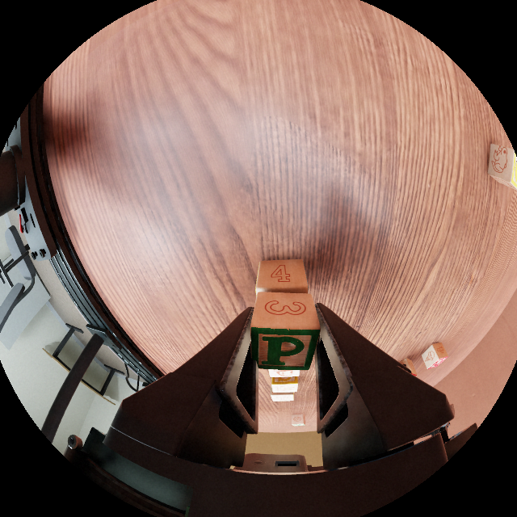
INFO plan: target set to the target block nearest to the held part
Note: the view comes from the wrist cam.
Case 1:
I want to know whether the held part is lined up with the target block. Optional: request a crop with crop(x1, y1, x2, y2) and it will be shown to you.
crop(220, 280, 330, 390)
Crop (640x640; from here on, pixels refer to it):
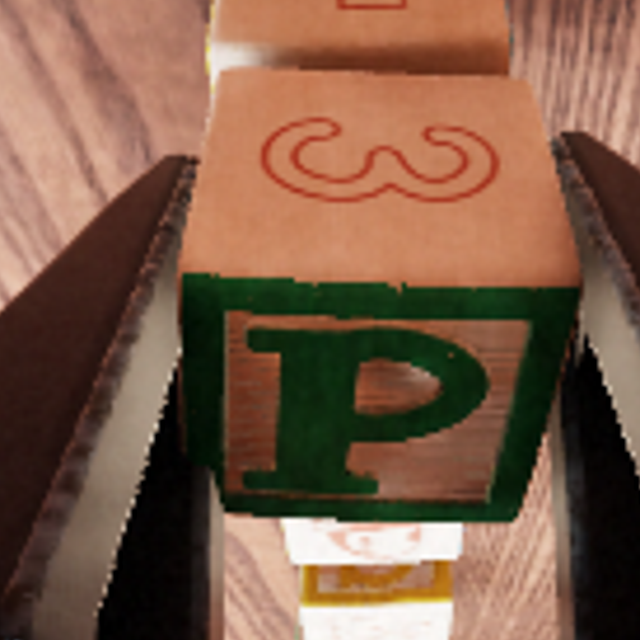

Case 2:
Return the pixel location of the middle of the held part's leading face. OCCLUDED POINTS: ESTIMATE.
[365, 195]

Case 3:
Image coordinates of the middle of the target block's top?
[363, 155]

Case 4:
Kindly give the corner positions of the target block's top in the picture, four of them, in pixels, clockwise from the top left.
[202, 50], [516, 37], [498, 241], [233, 249]

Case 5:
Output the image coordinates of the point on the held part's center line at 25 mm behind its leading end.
[367, 377]

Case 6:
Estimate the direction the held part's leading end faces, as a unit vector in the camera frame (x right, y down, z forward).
[0.10, -0.36, 0.93]

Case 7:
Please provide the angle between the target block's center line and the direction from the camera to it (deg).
46 deg

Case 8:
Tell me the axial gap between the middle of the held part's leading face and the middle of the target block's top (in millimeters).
5.1 mm

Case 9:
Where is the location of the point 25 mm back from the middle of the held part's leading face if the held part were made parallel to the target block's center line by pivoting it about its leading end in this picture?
[367, 411]

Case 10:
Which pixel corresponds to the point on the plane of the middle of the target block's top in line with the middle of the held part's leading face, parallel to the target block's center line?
[364, 158]

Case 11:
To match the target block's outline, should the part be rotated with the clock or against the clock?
against

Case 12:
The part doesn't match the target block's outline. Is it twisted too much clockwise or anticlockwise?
clockwise

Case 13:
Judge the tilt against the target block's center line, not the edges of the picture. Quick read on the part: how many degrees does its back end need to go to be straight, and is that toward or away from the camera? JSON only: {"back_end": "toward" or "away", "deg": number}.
{"back_end": "away", "deg": 11}

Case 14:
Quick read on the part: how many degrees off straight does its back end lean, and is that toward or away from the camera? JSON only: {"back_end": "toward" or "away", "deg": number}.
{"back_end": "toward", "deg": 11}

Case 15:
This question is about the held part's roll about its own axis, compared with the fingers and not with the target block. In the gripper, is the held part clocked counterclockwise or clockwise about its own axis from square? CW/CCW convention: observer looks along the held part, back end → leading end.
Clockwise

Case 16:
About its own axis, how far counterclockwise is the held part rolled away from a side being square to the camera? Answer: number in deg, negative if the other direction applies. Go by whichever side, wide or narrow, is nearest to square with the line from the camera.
-5
